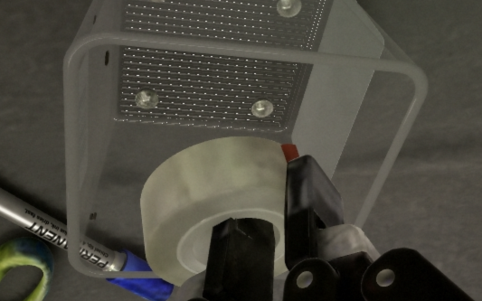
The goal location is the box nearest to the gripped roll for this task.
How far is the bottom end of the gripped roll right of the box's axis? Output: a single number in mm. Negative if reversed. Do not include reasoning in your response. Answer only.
-2

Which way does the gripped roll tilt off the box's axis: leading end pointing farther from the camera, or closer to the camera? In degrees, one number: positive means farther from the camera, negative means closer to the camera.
-6

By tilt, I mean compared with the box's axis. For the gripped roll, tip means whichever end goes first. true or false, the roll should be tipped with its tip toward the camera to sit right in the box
false

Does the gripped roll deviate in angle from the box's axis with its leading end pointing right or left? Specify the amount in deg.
left, 3°

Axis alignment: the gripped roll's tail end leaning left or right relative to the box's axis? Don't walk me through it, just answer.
right
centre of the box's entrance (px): x=233, y=184
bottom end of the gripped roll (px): x=228, y=192
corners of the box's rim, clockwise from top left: x=76, y=41, x=426, y=75, x=332, y=274, x=78, y=273
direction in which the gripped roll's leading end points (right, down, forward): [-0.20, -0.75, 0.63]
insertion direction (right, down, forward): [-0.14, -0.69, 0.71]
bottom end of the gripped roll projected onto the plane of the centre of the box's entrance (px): x=227, y=185
